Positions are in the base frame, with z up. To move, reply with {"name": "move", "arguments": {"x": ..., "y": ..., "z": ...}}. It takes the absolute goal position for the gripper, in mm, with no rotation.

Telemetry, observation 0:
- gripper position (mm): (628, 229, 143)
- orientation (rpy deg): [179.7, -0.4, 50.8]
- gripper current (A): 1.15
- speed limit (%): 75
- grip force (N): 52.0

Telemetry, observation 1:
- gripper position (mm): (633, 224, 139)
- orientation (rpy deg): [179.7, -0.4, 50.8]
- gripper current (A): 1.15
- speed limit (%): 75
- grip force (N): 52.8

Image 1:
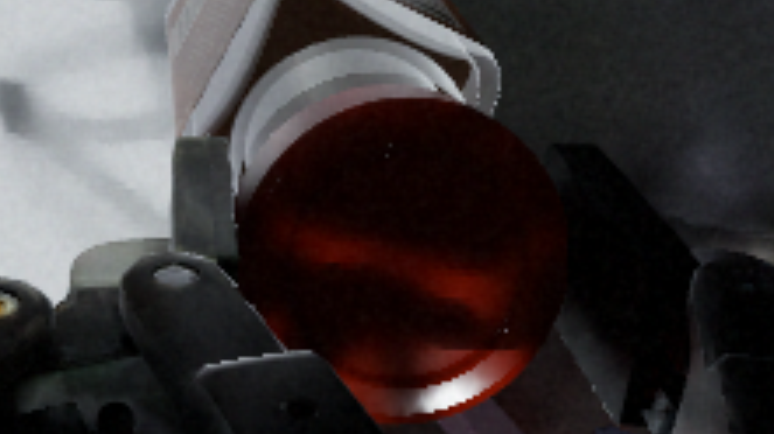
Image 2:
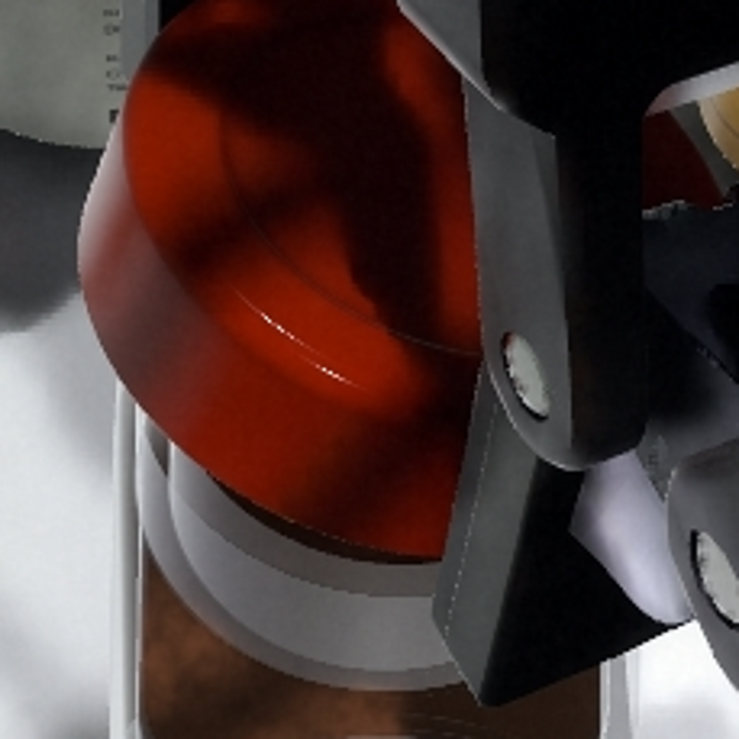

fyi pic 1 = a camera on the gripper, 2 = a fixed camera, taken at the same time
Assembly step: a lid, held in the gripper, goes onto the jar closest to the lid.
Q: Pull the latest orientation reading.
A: [179.7, -0.4, 50.8]
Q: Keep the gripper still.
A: {"name": "move", "arguments": {"x": 633, "y": 224, "z": 139}}
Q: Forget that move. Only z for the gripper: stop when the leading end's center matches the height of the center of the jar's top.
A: {"name": "move", "arguments": {"x": 633, "y": 224, "z": 128}}
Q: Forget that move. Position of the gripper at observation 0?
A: (628, 229, 143)
